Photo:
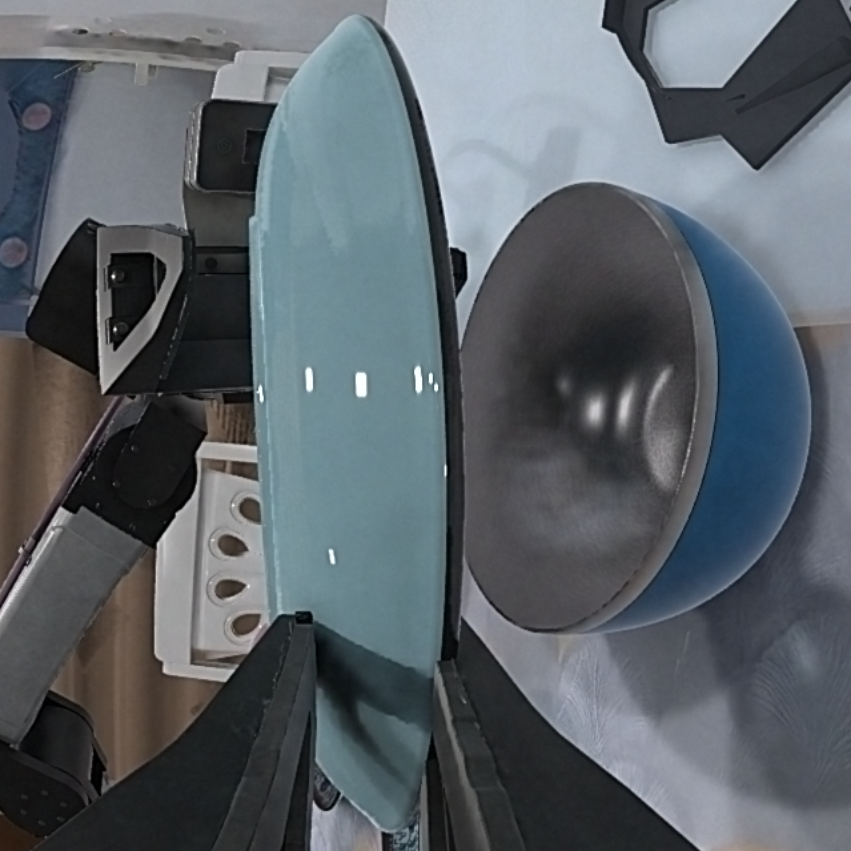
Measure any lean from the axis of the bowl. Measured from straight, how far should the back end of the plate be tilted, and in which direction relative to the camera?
6°, toward the camera

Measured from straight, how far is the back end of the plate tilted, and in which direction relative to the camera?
6°, away from the camera

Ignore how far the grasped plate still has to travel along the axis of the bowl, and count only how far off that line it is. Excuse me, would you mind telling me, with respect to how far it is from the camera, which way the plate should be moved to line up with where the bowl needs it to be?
Farther from the camera

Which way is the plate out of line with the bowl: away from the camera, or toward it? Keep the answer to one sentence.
It is out of line toward the camera.

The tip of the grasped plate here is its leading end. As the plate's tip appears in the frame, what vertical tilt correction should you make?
Tip tilted down

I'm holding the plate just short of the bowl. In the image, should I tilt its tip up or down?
Down

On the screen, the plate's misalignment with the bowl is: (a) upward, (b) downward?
(b) downward

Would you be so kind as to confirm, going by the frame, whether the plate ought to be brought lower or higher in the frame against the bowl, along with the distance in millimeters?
Higher, 12 mm

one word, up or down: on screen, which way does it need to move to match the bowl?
up
